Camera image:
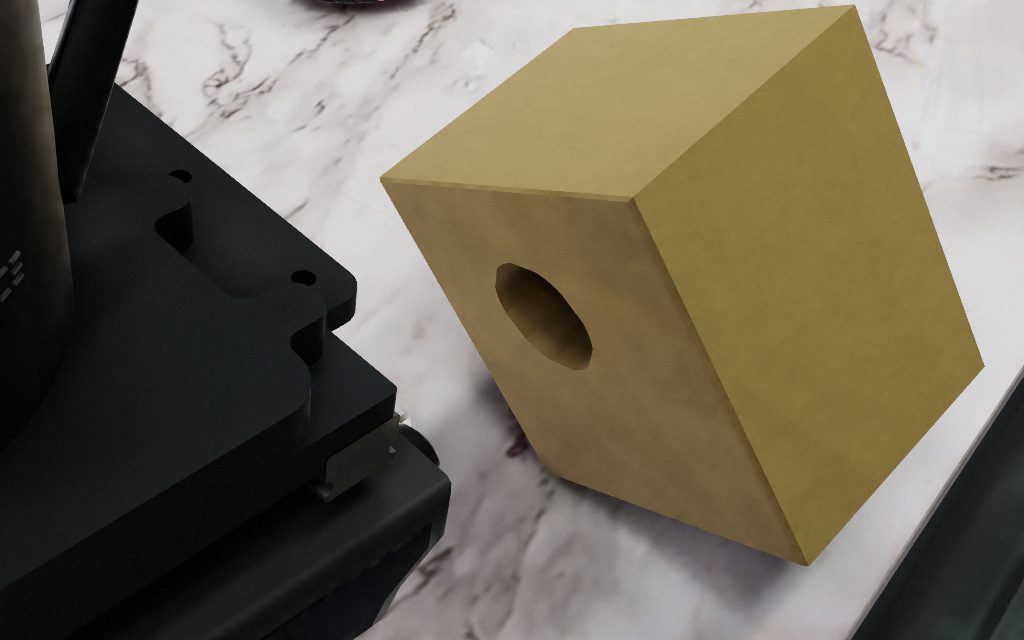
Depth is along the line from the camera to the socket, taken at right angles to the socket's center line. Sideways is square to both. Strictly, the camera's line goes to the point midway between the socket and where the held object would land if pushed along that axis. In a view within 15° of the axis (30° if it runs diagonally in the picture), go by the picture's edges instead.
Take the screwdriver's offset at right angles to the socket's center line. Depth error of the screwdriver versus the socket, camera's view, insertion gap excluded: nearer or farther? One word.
farther

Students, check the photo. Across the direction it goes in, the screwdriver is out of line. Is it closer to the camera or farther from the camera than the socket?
Farther

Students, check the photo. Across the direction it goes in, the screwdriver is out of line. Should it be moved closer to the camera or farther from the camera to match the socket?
Closer

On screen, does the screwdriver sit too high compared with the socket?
No

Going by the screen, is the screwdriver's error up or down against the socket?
The error is down on the screen.

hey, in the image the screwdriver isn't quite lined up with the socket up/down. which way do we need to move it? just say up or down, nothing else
up
